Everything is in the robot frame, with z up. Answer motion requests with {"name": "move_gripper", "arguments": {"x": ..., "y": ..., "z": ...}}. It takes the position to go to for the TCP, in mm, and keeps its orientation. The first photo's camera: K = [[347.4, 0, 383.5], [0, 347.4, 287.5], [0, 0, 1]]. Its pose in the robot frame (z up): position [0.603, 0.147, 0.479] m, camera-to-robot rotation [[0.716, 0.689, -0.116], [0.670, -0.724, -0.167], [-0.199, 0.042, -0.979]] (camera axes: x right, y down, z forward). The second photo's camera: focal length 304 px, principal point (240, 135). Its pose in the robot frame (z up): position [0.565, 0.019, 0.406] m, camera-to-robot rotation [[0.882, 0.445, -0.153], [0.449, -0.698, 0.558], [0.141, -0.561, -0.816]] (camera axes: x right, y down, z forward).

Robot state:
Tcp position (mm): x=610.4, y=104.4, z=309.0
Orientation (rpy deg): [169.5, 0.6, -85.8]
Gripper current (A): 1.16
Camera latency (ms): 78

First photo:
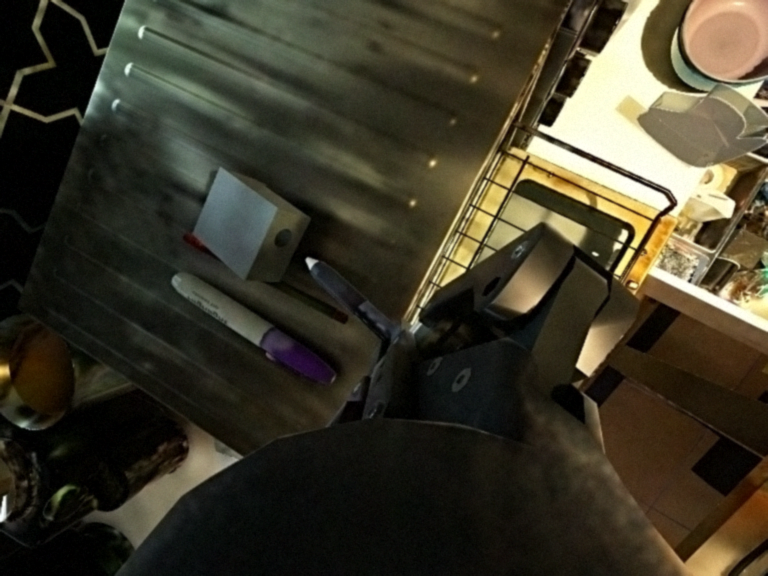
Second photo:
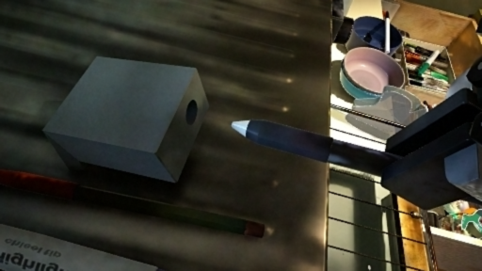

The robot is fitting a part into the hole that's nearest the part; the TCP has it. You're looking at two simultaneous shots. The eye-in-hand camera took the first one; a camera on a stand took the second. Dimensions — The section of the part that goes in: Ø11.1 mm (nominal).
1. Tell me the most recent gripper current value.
1.16 A
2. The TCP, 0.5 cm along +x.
{"name": "move_gripper", "arguments": {"x": 615.4, "y": 104.4, "z": 309.0}}
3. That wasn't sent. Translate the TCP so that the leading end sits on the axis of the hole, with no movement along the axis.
{"name": "move_gripper", "arguments": {"x": 609.7, "y": 105.7, "z": 310.9}}
